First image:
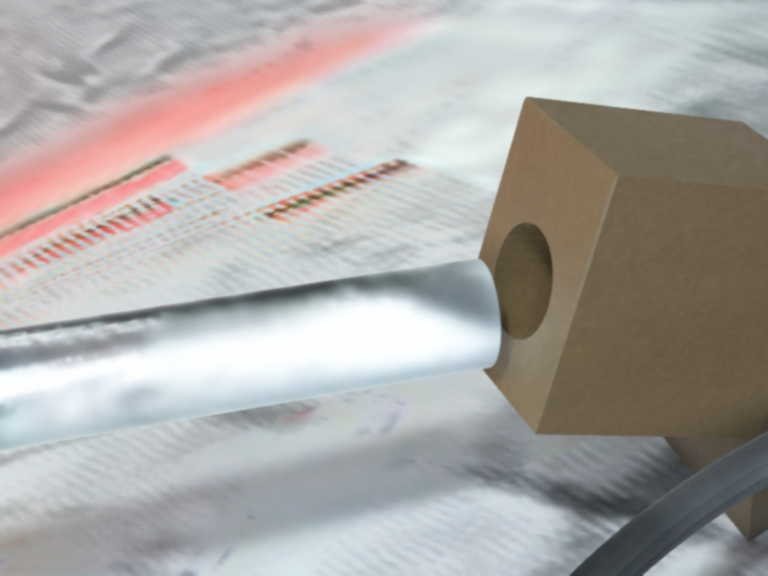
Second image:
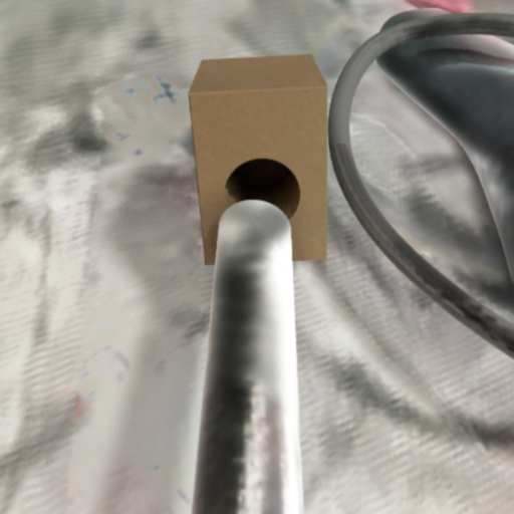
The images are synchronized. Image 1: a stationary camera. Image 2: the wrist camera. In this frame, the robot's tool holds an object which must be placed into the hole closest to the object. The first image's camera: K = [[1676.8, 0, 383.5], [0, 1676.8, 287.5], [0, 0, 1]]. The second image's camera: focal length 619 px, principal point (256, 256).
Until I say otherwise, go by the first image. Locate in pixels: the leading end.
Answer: (487, 312)
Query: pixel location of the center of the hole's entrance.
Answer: (522, 281)
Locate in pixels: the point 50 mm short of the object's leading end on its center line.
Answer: (242, 351)
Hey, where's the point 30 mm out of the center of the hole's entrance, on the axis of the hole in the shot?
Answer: (384, 272)
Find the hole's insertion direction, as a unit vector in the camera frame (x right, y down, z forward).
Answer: [0.90, 0.05, 0.43]
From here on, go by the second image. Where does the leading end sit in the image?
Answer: (254, 227)
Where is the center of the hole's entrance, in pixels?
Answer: (262, 195)
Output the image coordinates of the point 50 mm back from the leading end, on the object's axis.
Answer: (251, 357)
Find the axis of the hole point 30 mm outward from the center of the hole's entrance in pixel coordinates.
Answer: (263, 238)
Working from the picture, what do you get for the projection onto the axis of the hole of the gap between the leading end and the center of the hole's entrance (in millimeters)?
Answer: 4.1 mm
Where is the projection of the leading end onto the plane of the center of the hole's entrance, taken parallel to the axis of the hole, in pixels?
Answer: (254, 222)
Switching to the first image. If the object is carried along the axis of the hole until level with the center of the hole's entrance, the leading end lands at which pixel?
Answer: (505, 313)
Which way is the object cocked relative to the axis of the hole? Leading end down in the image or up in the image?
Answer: Up
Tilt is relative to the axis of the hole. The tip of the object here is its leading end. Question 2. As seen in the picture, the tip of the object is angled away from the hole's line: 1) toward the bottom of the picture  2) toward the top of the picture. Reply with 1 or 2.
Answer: 2
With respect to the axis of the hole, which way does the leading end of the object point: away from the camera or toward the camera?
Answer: Toward
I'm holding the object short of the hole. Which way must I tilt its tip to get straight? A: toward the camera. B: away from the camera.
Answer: B
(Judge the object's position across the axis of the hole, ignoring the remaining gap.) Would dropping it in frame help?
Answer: No
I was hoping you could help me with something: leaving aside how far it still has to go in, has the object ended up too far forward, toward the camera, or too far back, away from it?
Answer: back
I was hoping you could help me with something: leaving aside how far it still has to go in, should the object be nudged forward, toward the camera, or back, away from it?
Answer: forward
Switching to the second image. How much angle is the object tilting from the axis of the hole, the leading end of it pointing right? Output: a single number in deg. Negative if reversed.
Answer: 2
